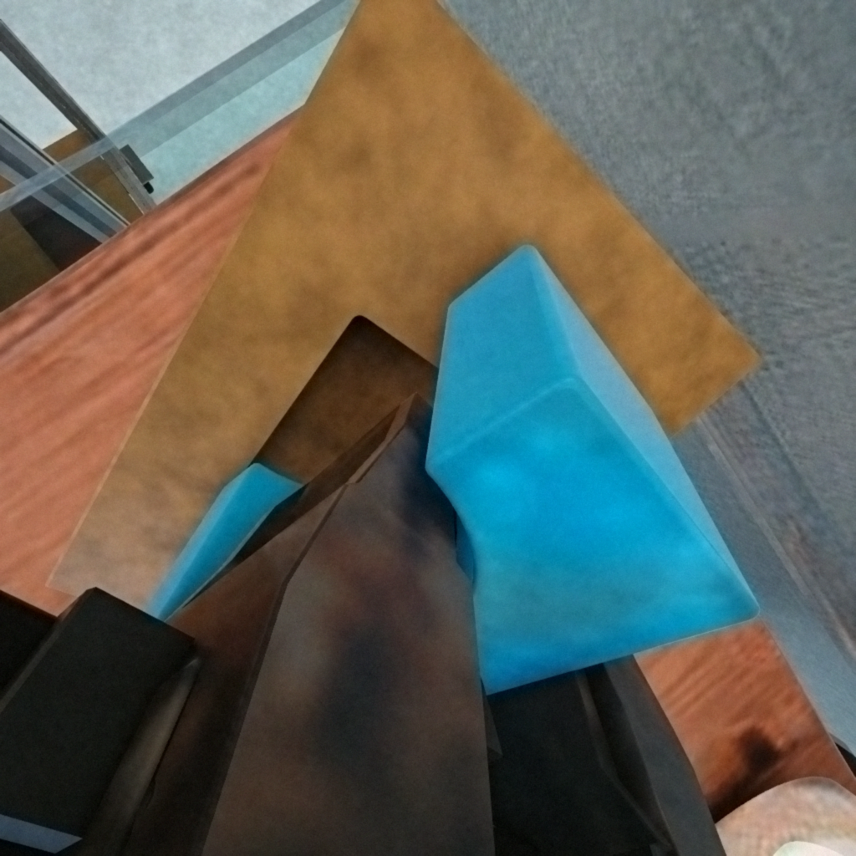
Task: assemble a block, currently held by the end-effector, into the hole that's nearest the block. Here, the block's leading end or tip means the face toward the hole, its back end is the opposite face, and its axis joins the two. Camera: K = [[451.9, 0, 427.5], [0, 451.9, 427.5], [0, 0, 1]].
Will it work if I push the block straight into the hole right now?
No. Tilt the block's back end 9.6° right and 6.1° towards the camera, pivoting on its leading end. Roll it 10.0° counterclockwise, as seen from its back end. Move the block 12.9 mm left and 16.4 mm away from the camera. Then guide it straight in.
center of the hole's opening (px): [331, 501]
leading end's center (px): [412, 455]
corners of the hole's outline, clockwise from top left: [357, 311], [513, 420], [315, 624], [173, 571]
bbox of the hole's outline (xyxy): [173, 311, 513, 624]
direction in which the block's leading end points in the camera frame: [0.09, -0.59, 0.80]
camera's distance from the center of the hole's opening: 8.5 cm
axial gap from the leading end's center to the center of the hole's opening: 8.3 mm
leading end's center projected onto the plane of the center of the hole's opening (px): [409, 427]
